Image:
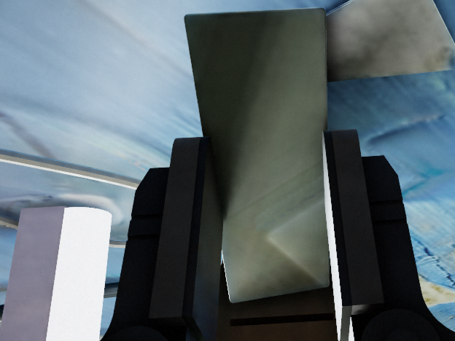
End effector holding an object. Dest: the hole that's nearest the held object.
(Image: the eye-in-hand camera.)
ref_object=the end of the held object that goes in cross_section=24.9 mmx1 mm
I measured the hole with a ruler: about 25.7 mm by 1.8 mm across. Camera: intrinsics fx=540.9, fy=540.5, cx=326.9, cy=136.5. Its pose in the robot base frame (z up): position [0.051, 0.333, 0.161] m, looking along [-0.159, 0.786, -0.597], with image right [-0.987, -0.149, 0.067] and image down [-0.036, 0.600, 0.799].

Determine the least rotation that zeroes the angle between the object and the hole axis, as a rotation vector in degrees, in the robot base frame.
[-23, -4, 1]
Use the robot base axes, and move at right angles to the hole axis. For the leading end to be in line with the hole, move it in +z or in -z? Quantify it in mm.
4.2 mm +z
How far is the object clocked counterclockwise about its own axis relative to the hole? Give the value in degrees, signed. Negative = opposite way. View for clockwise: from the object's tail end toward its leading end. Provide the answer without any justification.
7
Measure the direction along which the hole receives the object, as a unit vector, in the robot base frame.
[-0.16, 0.99, 0.00]
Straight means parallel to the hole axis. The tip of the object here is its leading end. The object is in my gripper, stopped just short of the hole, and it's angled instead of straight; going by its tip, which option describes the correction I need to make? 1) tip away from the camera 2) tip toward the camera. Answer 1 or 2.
1
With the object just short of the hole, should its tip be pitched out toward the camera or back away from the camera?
Back away from the camera
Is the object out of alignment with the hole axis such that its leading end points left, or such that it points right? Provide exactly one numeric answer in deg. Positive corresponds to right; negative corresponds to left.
-6
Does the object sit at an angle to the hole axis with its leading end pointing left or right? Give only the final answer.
left
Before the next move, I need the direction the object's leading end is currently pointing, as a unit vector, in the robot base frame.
[-0.13, 0.91, 0.40]
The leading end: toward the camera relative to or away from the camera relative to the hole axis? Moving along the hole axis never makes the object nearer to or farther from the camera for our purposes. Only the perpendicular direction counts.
away
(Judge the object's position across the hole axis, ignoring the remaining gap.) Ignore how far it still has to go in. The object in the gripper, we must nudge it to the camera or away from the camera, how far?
To the camera, 4.1 mm.
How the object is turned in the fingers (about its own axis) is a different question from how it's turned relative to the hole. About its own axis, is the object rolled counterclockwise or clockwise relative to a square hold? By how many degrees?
6° counterclockwise
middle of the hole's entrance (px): [282, 319]
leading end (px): [280, 295]
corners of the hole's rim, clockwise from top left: [230, 319], [334, 312], [334, 320], [229, 326]
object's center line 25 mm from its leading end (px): [273, 213]
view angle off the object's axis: 44°
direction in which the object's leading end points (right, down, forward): [0.02, 0.87, 0.49]
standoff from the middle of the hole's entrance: 5.2 mm
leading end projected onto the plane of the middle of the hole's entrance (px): [282, 302]
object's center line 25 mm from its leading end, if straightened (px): [270, 251]
